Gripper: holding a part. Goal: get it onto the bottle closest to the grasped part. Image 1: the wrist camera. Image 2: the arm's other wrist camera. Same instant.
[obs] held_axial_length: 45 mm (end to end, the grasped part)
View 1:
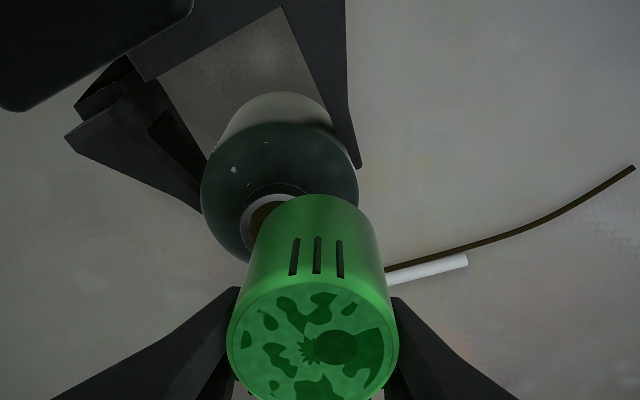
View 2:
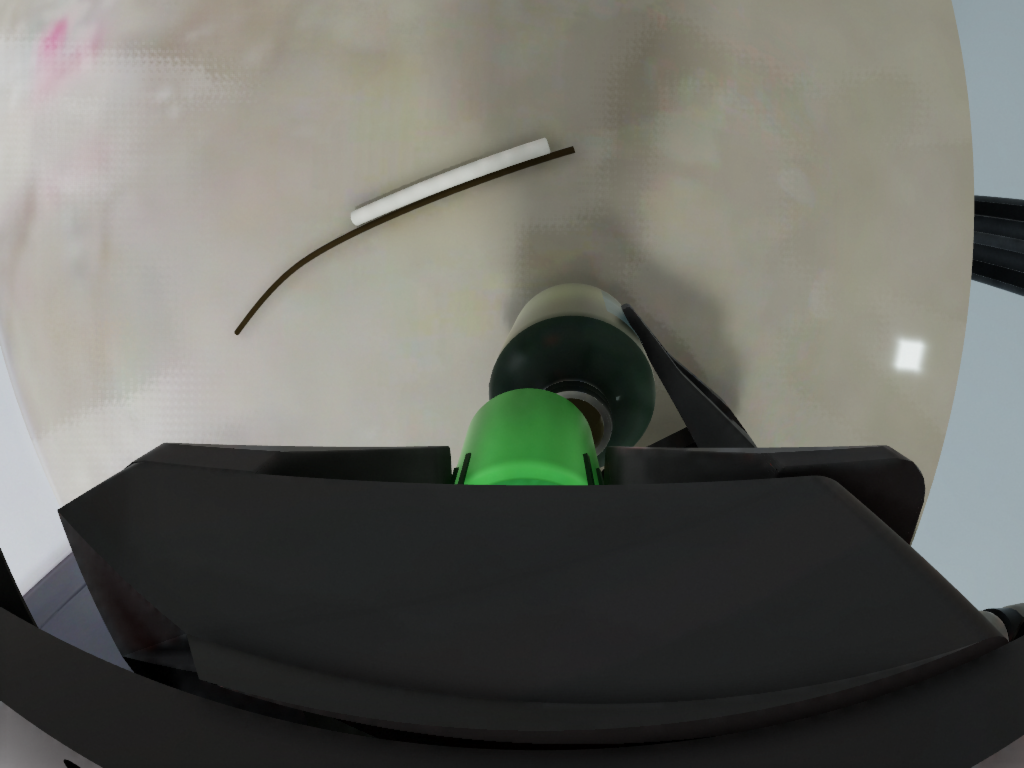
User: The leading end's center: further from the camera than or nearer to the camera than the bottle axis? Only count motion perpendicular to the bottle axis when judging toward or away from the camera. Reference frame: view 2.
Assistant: Further
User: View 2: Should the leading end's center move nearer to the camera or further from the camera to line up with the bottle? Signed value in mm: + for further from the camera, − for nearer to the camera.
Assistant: -1.0
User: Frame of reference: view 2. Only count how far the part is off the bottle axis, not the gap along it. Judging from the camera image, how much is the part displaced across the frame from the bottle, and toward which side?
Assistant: 11.7 mm toward the left
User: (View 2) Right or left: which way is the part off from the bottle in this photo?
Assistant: It's off to the left.
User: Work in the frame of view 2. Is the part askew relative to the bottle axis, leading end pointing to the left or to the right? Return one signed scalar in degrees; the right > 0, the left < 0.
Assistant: -5
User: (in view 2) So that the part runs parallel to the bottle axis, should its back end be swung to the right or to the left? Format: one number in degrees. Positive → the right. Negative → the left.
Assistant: -5
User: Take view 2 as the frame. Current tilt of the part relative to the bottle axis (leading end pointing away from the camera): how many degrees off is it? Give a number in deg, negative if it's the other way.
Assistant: +1
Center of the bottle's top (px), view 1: (279, 231)
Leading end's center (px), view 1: (317, 249)
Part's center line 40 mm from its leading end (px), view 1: (313, 336)
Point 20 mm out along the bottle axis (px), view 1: (277, 261)
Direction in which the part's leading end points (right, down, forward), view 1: [0.02, -0.37, 0.93]
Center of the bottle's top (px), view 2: (570, 430)
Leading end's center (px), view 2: (529, 447)
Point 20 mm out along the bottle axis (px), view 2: (569, 462)
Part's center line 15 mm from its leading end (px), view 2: (528, 474)
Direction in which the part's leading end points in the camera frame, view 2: [0.05, -0.34, 0.94]
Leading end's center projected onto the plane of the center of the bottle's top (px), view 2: (532, 429)
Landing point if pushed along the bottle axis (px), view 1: (314, 231)
